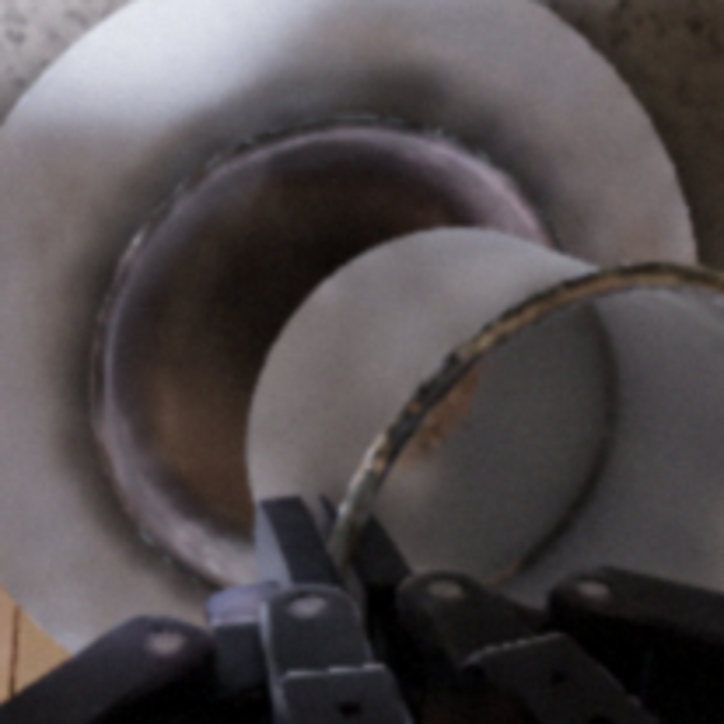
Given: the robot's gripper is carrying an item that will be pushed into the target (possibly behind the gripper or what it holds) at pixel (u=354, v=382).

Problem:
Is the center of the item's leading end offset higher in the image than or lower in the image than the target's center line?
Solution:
Lower
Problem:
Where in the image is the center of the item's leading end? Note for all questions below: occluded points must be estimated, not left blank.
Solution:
[441, 428]
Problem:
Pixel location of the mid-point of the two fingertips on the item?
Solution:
[304, 555]
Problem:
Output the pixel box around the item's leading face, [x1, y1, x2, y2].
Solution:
[247, 230, 611, 606]
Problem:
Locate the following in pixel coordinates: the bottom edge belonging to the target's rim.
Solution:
[337, 607]
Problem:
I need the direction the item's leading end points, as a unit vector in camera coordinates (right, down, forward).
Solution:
[-0.07, -0.18, 0.98]
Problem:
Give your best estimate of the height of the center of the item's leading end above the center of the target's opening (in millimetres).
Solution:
32.0 mm
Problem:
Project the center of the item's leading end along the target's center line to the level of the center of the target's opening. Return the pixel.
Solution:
[397, 389]
